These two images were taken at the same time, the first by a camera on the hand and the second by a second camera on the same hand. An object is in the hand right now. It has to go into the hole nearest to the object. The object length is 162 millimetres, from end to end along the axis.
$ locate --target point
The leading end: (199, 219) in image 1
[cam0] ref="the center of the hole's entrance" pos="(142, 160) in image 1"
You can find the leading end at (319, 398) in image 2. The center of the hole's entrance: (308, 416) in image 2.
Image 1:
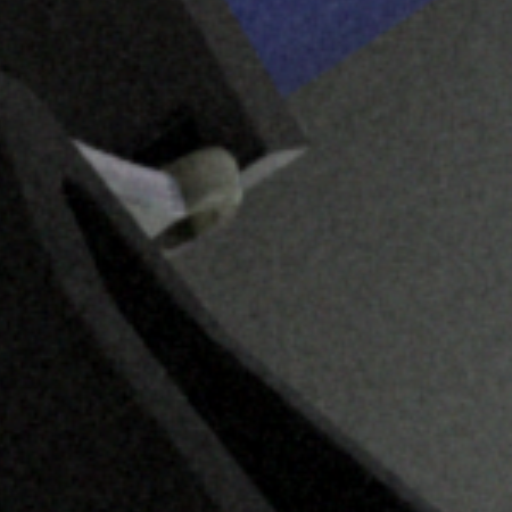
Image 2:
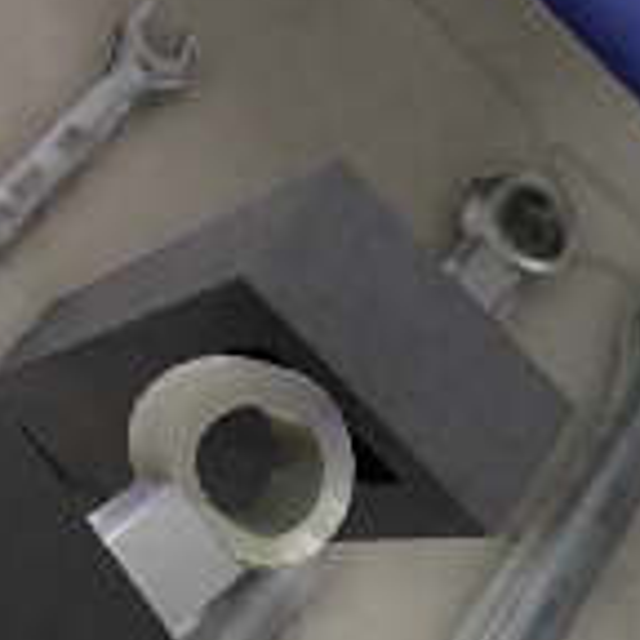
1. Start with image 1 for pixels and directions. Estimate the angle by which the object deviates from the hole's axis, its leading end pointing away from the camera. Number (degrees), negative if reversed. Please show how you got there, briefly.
Leading end at (199, 219)
30 mm back along its center line: (123, 190)
If it were straight, that would be at (112, 240)
The difference has a component of 15.7 px towards the camera
At about 6.16 px/mm, that's 15.7 / 6.16 = 2.5 mm
Its tail end leans asin(2.5 / 30) = 5° that way, so its leading end points away from the camera
Answer: +5
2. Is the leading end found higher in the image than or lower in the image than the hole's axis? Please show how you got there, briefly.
Leading end at (199, 219), hole at (142, 160)
Gap along the axis ≈ 6.6 mm
Pushed straight in, it lands at (215, 216)
Its miss has a component of 66.9 px down in the image
Scale that way ≈ 5.75 px/mm
Offset = 66.9 / 5.75 = 11.6 mm
Answer: Lower
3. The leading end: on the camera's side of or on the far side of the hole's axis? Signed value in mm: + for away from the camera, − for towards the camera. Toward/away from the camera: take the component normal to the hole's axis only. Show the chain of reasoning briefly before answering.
Image 1: leading end at (199, 219), hole at (142, 160)
Image 2: leading end at (319, 398), hole at (308, 416)
Let g be the gap along the axis, d the offset away from image 1's camera, and s the offset downward in image 1
s ≈ 11.6 mm
In image 1 it looks -8.3 mm out along the axis: 0.46 g + 0.89 d - 0.06 s = -8.3
In image 2 it looks -2.3 mm out along the axis: 0.88 g + 0.34 d - 0.34 s = -2.3
Solving: g = 6.5 mm, d = -11.9 mm
Answer: -11.9
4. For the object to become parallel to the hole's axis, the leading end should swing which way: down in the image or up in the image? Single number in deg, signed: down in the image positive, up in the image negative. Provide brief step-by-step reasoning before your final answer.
Leading end at (199, 219)
30 mm back along its center line: (123, 190)
If it were straight, that would be at (112, 240)
The difference has a component of 47.7 px up in the image
At about 7.02 px/mm, that's 47.7 / 7.02 = 6.8 mm
Its tail end leans asin(6.8 / 30) = 13° that way, so its leading end points down in the image
Answer: -13
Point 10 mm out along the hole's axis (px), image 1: (115, 163)
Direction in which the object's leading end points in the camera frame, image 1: [0.40, 0.27, 0.88]
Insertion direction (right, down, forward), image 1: [0.45, 0.03, 0.89]
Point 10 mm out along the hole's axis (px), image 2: (266, 474)
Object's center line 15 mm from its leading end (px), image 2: (219, 480)
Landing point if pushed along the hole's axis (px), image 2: (349, 357)
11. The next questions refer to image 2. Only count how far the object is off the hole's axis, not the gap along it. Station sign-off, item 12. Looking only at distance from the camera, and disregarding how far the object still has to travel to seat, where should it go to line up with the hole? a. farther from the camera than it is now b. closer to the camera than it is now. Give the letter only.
a
